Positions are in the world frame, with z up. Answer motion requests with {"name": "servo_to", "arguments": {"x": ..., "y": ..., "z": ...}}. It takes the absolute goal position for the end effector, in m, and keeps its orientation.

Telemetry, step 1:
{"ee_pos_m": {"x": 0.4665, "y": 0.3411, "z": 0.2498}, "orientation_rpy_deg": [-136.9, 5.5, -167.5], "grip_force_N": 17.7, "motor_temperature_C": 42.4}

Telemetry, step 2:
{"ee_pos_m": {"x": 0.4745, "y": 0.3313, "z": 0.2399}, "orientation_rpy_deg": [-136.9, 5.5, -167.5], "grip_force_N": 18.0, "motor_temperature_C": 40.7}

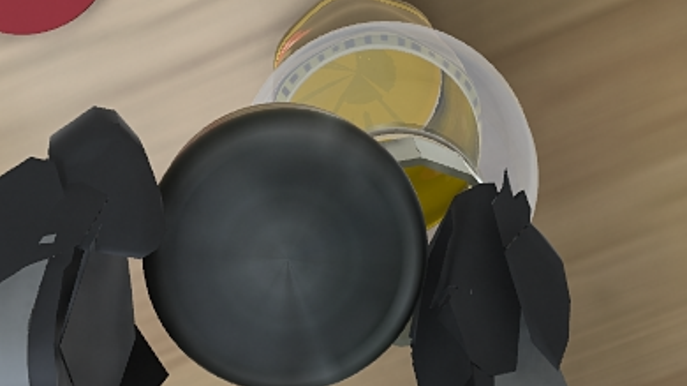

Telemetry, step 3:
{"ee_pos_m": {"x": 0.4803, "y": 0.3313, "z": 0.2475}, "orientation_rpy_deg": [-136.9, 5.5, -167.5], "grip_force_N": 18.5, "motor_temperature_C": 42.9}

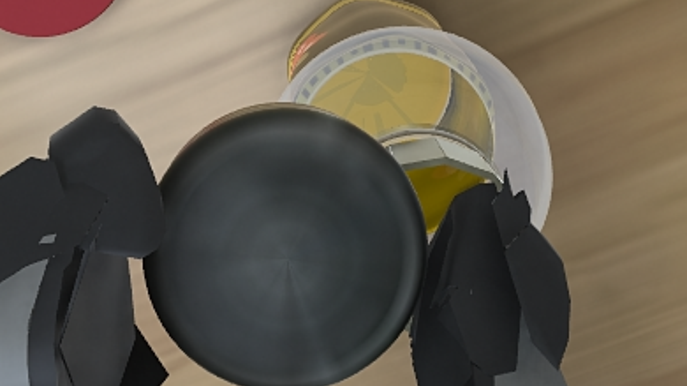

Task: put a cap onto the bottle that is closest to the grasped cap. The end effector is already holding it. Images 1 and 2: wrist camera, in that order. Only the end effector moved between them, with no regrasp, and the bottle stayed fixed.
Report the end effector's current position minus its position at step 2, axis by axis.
{"x": 0.0058, "y": 0.0000, "z": 0.0076}
